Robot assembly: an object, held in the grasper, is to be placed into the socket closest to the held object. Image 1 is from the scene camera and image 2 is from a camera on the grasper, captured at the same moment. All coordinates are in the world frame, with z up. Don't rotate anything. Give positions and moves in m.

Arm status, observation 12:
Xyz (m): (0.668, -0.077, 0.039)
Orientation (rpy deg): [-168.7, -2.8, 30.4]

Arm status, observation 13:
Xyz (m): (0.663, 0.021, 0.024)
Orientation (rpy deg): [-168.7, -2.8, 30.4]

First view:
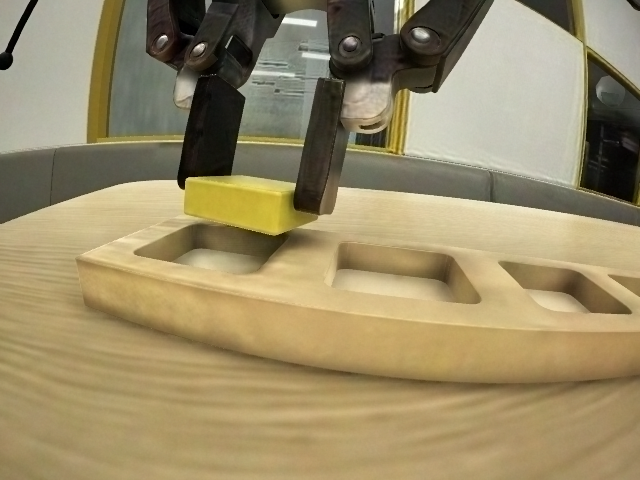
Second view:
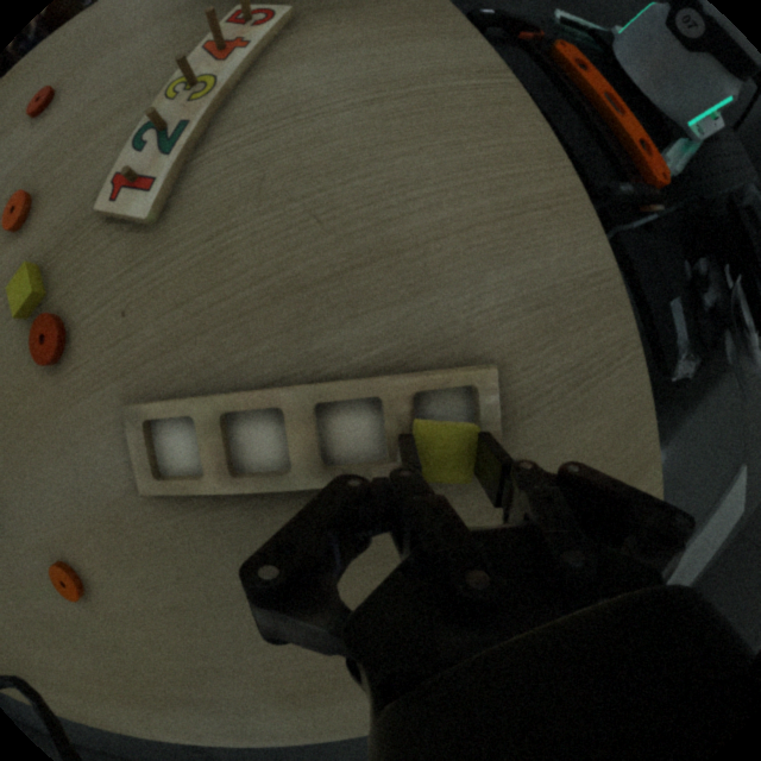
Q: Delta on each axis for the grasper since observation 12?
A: (-0.005, 0.098, -0.015)
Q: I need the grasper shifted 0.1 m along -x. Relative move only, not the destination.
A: (-0.100, 0.000, 0.000)
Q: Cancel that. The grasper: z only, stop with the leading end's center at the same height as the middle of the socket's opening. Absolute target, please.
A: (0.663, 0.021, 0.019)
